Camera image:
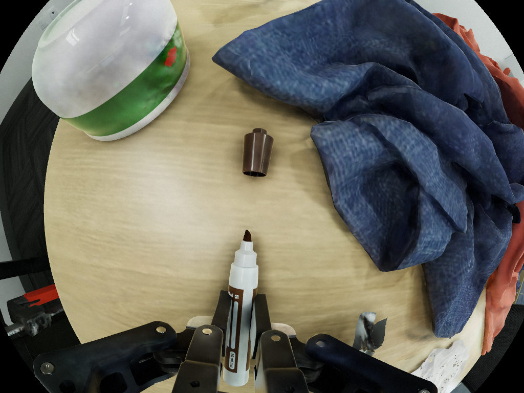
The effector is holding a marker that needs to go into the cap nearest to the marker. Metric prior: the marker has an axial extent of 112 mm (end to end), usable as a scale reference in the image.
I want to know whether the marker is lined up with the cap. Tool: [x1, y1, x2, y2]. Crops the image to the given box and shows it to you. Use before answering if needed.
[170, 110, 320, 260]
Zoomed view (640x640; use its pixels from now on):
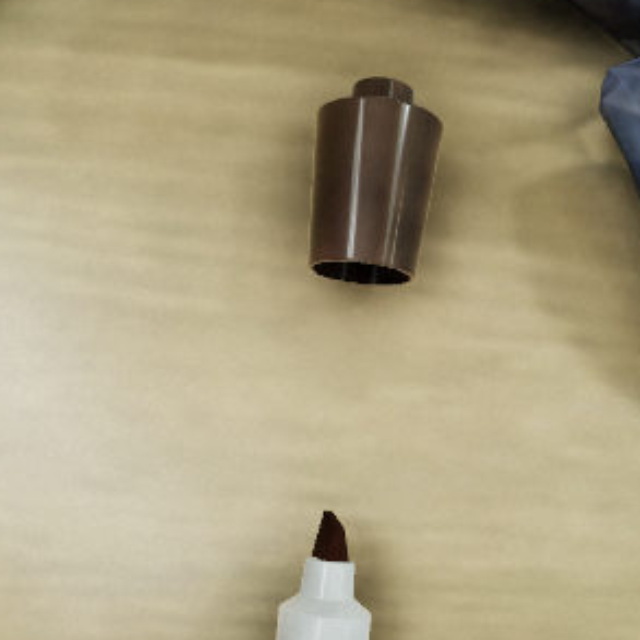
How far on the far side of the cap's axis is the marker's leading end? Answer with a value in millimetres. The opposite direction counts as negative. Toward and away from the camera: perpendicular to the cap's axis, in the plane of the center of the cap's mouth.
-2.0
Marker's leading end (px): (333, 511)
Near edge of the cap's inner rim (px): (362, 262)
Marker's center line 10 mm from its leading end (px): (326, 584)
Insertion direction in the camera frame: [0.11, -0.99, 0.11]
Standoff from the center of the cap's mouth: 33.3 mm
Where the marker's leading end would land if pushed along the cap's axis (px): (360, 270)
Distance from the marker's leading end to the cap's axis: 2.0 mm
